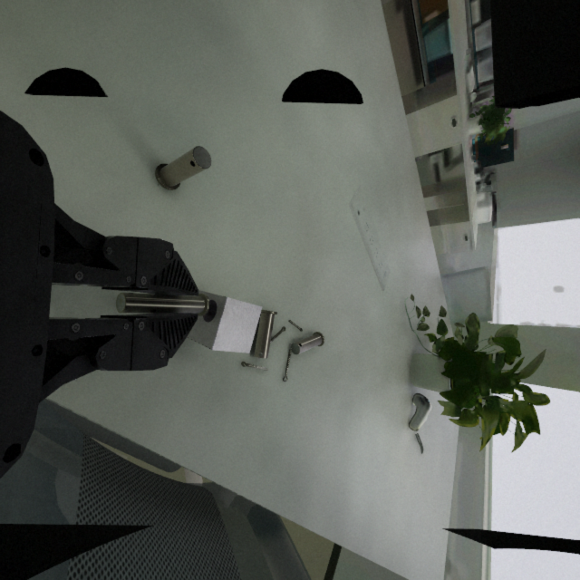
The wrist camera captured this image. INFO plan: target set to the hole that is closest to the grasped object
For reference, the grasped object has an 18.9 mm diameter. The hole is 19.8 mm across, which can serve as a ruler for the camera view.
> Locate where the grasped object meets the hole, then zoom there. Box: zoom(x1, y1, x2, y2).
zoom(90, 240, 240, 390)
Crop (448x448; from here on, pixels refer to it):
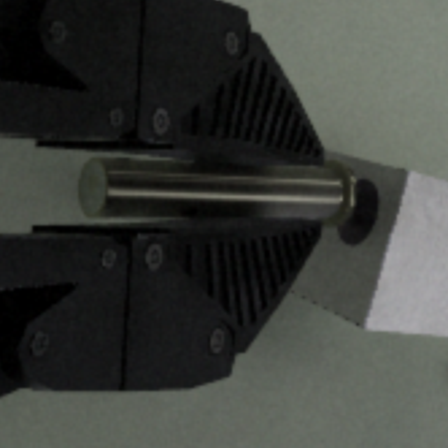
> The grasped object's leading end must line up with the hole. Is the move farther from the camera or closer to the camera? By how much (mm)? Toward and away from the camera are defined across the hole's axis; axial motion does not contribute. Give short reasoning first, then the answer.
Leading end at (336, 193), hole at (357, 211)
Gap along the axis ≈ 10.4 mm
Pushed straight in, it lands at (367, 200)
Its miss has a component of 6.8 px closer to the camera
Scale that way ≈ 2.01 px/mm
Offset = 6.8 / 2.01 = 3.4 mm
Answer: 3.4 mm farther
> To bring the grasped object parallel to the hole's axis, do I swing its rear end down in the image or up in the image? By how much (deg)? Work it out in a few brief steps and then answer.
Leading end at (336, 193)
50 mm back along its center line: (154, 189)
If it were straight, that would be at (152, 151)
The difference has a component of 36.5 px down in the image
At about 4.4 px/mm, that's 36.5 / 4.4 = 8.3 mm
Its rear end leans asin(8.3 / 50) = 10° that way, so its leading end points up in the image
Answer: 10° up
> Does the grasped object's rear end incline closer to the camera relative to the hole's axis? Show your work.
If it were straight, the grasped object would be seen about 57° from end-on
It's seen about 52° from end-on
Its rear end leans 57 - 52 = 5° closer to the camera, so its leading end points farther from the camera
Answer: yes
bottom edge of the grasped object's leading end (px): (332, 227)
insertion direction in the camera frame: [0.61, 0.24, 0.75]
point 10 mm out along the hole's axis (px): (327, 205)
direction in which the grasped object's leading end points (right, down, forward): [0.56, 0.06, 0.82]
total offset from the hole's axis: 5.1 mm
